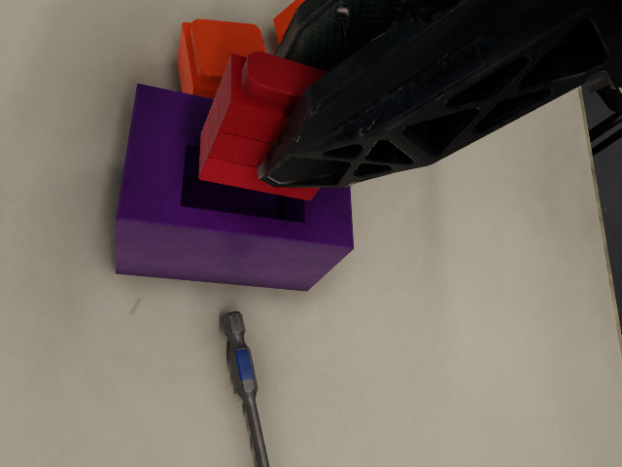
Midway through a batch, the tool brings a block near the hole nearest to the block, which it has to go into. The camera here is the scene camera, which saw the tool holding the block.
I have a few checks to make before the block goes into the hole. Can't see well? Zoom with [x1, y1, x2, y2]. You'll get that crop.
[80, 20, 350, 290]
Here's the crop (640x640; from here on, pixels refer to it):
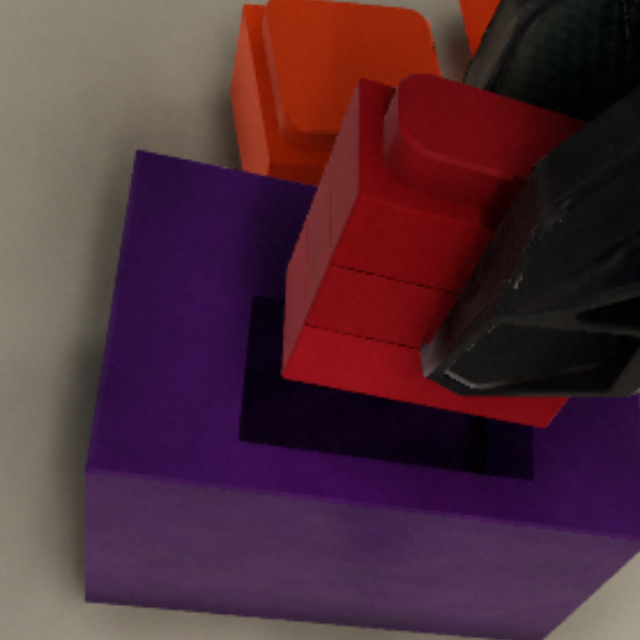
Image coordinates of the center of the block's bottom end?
[418, 350]
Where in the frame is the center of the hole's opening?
[394, 388]
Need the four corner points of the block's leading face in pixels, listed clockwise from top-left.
[286, 267], [537, 325], [546, 429], [281, 378]
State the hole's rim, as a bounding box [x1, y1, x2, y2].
[237, 294, 533, 481]
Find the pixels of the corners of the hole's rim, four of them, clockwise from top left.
[252, 294], [531, 343], [533, 481], [237, 440]
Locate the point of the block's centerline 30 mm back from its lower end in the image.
[521, 166]
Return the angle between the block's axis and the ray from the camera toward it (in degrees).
42 deg
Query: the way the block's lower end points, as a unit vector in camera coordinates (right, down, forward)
[-0.41, 0.48, 0.77]
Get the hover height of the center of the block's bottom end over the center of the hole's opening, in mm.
9.3 mm
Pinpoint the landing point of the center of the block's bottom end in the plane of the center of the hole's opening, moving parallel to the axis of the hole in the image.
[400, 389]
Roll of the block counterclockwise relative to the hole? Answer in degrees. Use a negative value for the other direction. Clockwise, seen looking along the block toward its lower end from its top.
1
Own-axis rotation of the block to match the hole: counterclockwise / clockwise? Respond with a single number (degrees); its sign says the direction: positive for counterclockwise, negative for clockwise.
-1
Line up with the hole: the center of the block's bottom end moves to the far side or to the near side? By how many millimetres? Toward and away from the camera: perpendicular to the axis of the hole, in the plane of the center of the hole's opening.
near side, 0.3 mm
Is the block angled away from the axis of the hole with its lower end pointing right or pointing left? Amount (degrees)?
left, 3 deg
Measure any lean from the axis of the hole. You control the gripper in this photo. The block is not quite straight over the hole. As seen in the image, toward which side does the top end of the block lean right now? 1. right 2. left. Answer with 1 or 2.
1
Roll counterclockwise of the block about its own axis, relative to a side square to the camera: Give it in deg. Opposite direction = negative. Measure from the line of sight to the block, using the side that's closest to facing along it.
24
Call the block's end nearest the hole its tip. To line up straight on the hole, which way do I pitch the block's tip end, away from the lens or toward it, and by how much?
Away from the lens, 8°
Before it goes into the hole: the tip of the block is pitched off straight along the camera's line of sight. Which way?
Toward the lens
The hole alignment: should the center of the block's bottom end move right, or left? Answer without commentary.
left
